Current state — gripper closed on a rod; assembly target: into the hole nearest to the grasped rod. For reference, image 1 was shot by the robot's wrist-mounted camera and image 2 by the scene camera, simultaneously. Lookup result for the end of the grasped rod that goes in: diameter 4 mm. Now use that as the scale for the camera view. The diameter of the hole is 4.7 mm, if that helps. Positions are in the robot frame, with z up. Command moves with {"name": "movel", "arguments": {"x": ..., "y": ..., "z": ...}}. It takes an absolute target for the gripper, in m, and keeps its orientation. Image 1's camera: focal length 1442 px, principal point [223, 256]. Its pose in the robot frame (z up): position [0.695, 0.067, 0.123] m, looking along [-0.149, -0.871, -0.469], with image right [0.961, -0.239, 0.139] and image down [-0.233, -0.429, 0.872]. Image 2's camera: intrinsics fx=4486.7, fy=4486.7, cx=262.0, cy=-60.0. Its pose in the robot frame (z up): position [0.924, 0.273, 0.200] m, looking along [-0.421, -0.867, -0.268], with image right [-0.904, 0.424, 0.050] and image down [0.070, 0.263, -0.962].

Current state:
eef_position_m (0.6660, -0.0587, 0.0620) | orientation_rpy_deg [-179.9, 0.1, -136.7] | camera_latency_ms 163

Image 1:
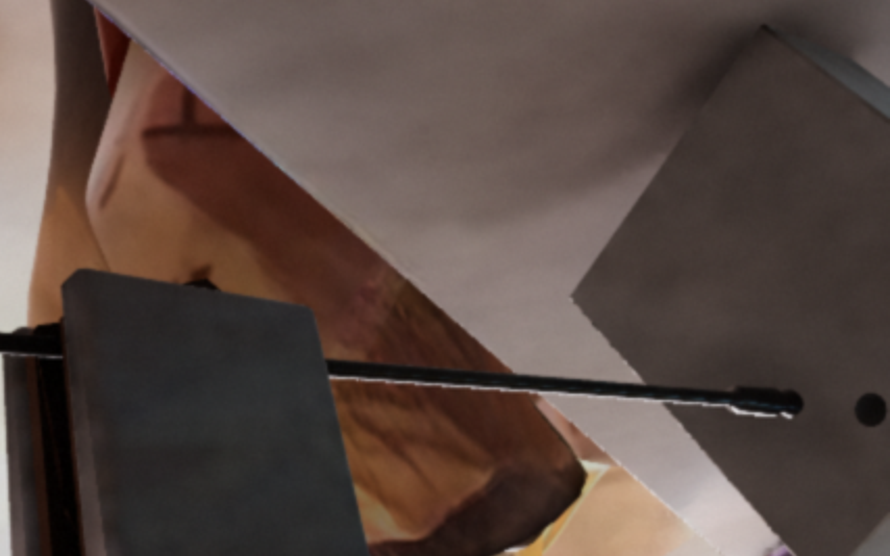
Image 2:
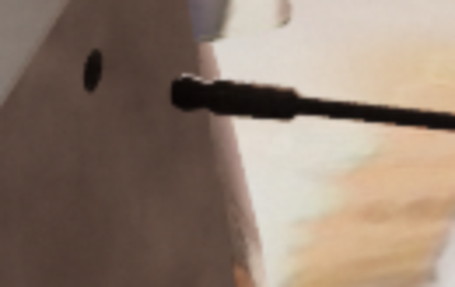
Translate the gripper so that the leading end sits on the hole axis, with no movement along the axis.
{"name": "movel", "arguments": {"x": 0.6709, "y": -0.0543, "z": 0.0649}}
